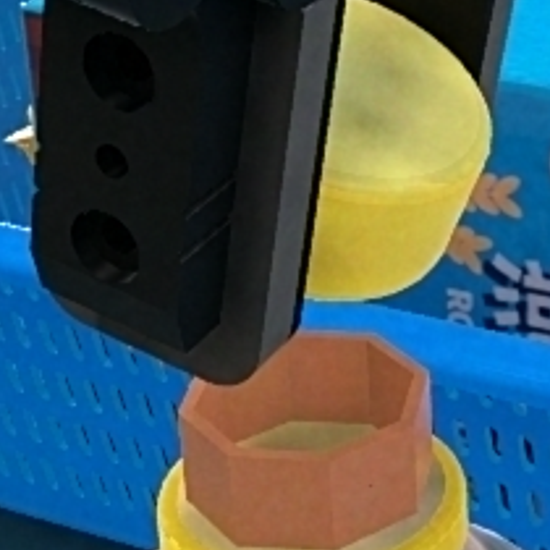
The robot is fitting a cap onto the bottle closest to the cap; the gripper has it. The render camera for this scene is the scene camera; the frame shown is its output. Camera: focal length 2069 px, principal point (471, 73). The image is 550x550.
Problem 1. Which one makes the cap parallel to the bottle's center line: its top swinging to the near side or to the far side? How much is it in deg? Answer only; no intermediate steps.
far side, 14°
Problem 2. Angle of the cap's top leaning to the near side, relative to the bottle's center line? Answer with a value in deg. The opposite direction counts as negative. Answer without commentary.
14
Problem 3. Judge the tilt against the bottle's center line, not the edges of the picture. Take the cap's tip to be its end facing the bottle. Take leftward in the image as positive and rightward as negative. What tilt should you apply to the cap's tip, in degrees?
-20°
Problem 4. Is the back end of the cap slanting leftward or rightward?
It slants rightward.
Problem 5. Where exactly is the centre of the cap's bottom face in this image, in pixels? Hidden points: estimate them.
(291, 193)
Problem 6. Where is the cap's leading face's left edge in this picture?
(132, 161)
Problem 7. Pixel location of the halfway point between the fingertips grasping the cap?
(281, 174)
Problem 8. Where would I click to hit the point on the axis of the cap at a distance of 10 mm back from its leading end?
(325, 109)
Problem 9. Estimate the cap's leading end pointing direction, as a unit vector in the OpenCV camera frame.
[-0.34, 0.77, 0.54]
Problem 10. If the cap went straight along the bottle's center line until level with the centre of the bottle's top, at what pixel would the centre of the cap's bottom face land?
(305, 394)
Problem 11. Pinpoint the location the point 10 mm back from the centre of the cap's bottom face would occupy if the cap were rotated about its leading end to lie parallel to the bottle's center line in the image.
(284, 92)
